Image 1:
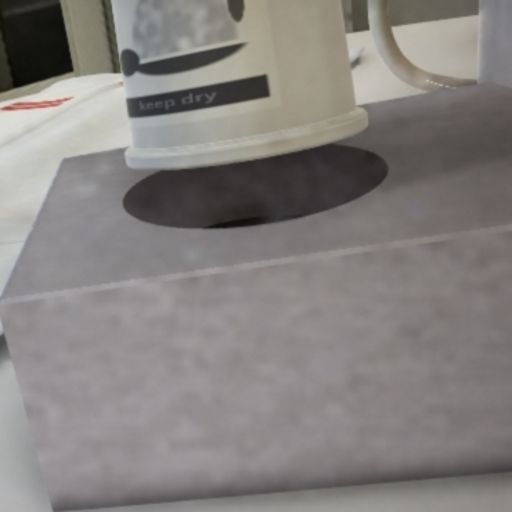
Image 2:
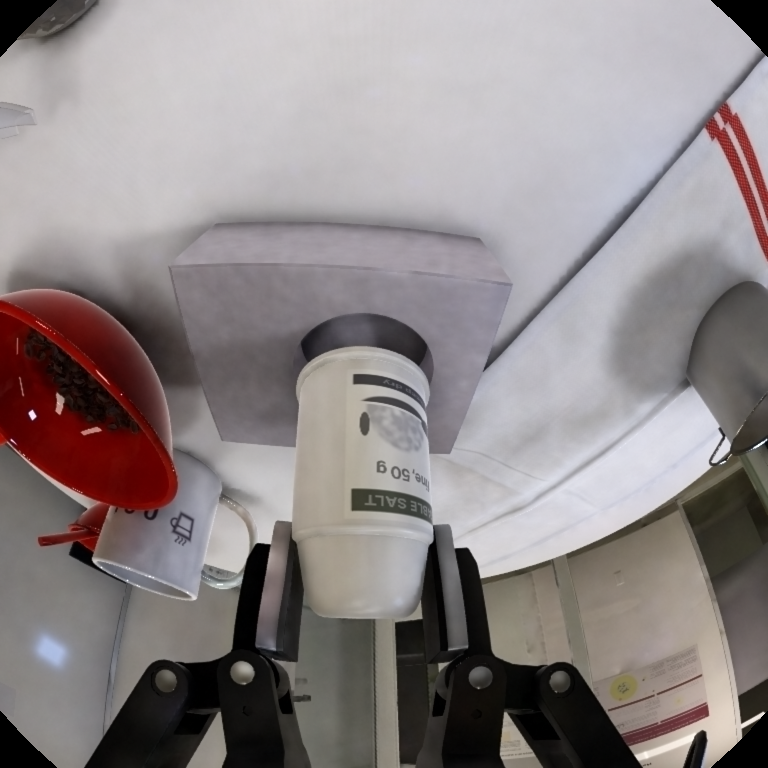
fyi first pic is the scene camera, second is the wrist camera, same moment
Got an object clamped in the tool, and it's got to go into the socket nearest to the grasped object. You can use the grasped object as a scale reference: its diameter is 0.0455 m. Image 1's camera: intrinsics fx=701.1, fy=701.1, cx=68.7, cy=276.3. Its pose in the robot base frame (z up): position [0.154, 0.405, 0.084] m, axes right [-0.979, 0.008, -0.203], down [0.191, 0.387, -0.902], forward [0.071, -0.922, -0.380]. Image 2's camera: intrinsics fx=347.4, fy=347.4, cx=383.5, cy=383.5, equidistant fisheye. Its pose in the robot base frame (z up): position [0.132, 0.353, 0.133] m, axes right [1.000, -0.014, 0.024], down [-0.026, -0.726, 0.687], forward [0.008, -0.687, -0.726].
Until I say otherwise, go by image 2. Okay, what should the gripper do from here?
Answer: Tilt the object's tail end 8° closer to the camera, pivoting on its leading end. Move the object 3 mm closer to the camera. Then push it straight in.
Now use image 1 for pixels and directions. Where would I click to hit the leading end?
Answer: [242, 145]
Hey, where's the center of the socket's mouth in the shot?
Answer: [248, 180]
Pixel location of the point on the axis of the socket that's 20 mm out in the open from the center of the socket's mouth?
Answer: [236, 76]
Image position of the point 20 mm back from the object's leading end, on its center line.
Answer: [228, 39]
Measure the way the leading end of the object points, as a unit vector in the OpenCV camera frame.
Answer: [0.19, 0.95, 0.25]
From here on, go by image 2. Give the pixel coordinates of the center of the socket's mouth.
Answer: [363, 373]
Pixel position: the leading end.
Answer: [362, 392]
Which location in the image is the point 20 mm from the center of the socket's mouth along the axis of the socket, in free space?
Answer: [362, 416]
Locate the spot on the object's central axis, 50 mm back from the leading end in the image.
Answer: [359, 538]
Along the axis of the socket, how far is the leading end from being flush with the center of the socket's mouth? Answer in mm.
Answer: 6 mm
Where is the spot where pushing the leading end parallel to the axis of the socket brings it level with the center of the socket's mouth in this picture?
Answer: [363, 380]
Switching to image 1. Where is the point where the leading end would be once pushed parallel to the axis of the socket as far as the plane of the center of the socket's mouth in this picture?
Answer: [245, 176]
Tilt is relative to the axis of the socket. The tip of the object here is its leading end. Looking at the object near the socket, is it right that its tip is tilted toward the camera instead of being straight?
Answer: Yes
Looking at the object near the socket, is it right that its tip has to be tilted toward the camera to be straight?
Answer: No
